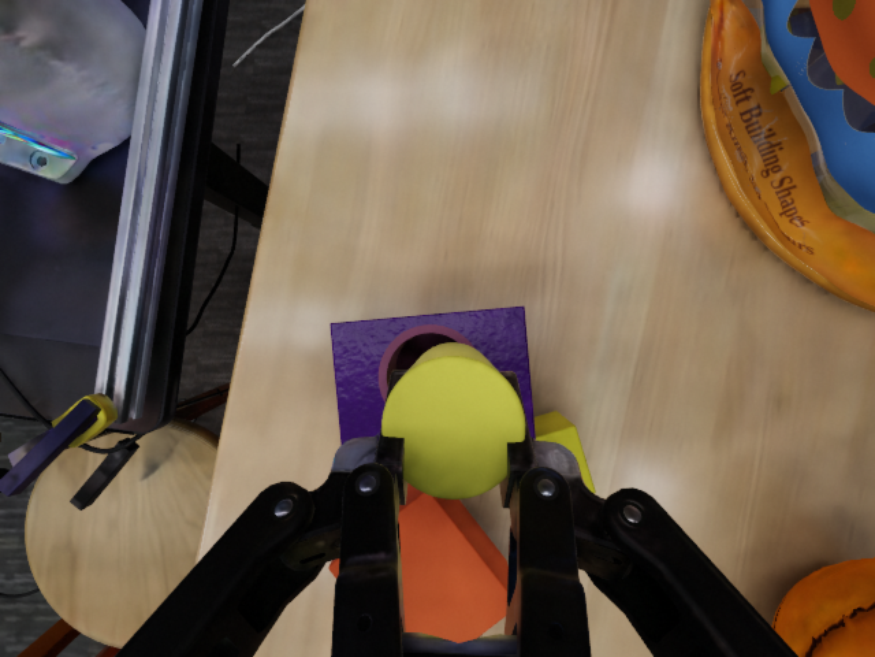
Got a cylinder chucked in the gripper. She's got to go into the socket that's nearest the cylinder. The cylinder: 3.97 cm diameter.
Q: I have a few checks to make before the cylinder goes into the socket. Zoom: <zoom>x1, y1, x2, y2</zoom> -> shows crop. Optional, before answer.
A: <zoom>350, 240, 560, 450</zoom>
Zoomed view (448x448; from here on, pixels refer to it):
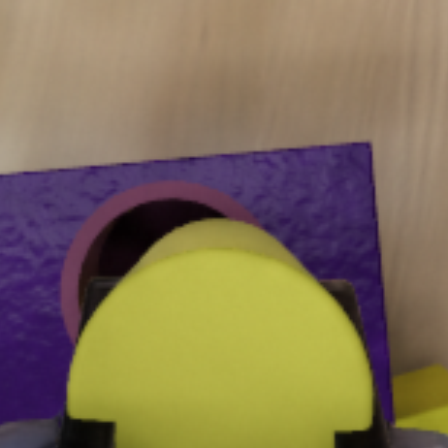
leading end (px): (218, 310)
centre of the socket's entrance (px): (171, 292)
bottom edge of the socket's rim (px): (172, 387)
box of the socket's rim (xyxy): [78, 199, 265, 385]
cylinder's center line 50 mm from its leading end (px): (219, 359)
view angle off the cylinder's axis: 9 deg
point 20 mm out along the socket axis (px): (168, 307)
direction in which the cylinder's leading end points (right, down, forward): [0.03, -0.01, 1.00]
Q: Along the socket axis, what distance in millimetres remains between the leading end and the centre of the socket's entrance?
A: Unclear when looking along the axis: about 0 to 10 mm. A look from the side would help.
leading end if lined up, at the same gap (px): (171, 293)
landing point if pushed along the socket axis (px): (218, 309)
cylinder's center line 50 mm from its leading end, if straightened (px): (223, 360)
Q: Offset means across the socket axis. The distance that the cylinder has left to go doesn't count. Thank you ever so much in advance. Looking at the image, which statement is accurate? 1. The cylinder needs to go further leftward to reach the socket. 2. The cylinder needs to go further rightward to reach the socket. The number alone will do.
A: 1
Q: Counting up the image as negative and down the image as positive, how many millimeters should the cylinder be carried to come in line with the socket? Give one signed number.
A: -3.7 mm
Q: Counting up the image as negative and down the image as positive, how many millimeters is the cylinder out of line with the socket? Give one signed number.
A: +3.7 mm
